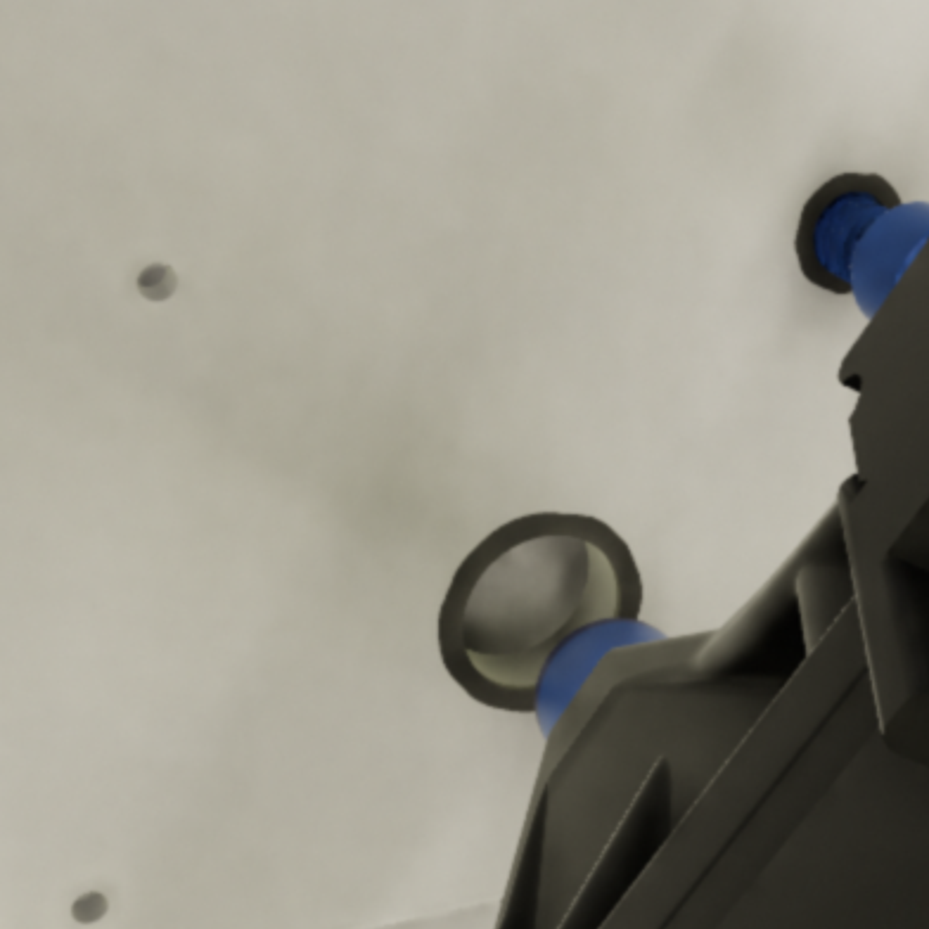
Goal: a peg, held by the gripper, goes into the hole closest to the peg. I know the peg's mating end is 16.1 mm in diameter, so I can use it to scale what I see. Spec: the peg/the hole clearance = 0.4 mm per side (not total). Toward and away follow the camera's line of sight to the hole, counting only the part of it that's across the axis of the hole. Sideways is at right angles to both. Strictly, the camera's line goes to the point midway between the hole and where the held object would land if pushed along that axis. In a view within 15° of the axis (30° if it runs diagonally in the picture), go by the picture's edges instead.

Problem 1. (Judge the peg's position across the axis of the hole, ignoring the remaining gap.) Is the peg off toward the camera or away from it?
away

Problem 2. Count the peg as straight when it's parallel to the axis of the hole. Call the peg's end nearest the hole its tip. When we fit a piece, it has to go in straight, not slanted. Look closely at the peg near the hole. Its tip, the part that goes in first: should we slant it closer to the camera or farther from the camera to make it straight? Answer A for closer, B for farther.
A
